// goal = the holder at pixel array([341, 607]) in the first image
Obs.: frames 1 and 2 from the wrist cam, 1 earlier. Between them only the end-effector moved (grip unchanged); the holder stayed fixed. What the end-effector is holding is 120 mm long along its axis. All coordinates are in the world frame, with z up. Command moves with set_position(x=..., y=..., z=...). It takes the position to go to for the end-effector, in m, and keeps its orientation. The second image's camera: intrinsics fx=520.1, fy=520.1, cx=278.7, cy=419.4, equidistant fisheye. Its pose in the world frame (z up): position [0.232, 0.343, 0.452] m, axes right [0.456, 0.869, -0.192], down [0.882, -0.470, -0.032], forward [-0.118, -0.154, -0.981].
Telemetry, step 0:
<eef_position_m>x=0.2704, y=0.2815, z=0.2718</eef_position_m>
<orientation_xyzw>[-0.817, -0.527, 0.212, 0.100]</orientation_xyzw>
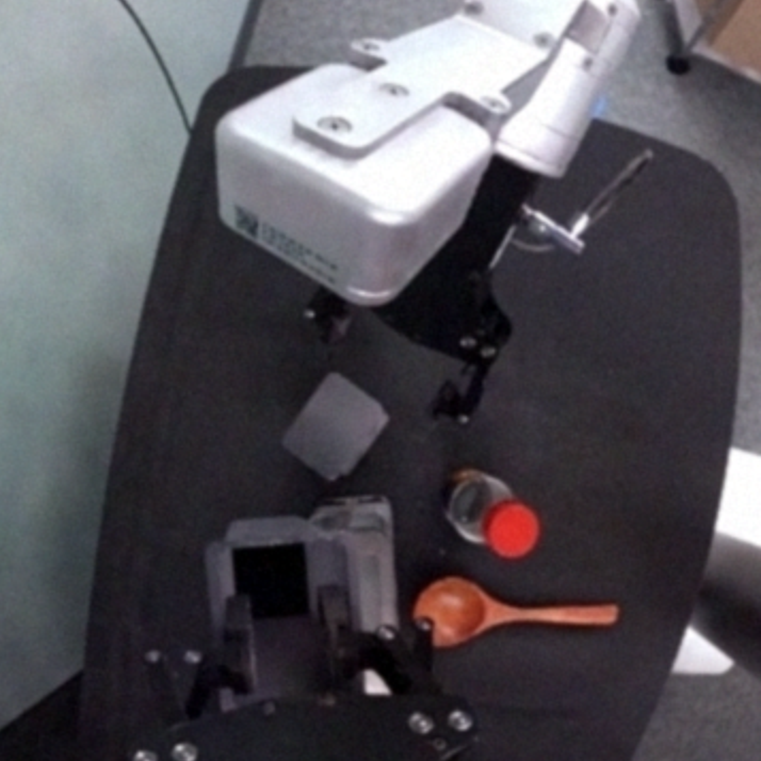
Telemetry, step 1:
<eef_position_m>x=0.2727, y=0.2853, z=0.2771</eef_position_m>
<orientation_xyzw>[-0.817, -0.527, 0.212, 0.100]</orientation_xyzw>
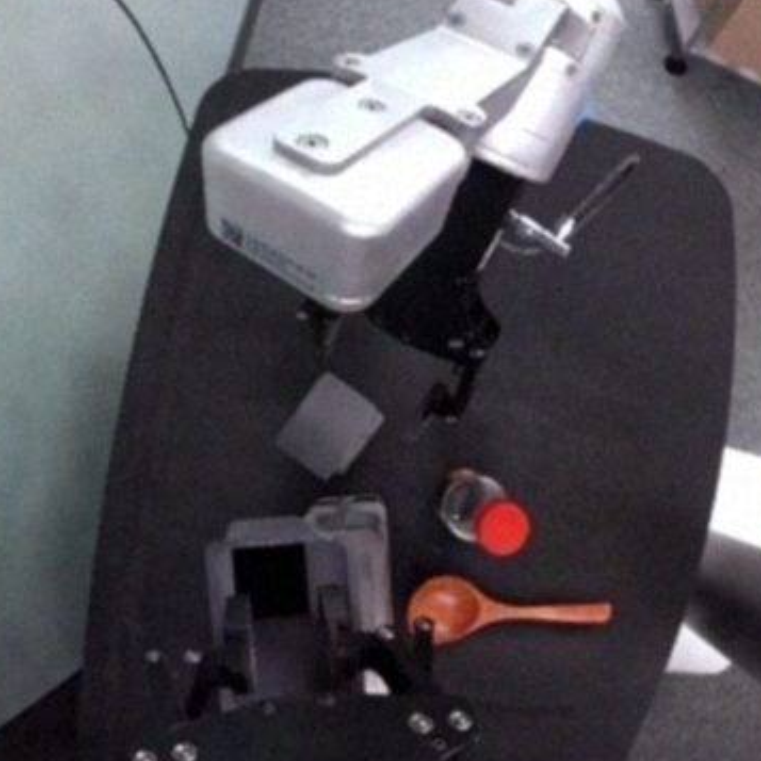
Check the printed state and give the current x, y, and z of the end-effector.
x=0.2727, y=0.2853, z=0.2771

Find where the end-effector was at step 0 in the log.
x=0.2704, y=0.2815, z=0.2718

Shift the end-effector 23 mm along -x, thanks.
set_position(x=0.2497, y=0.2853, z=0.2771)
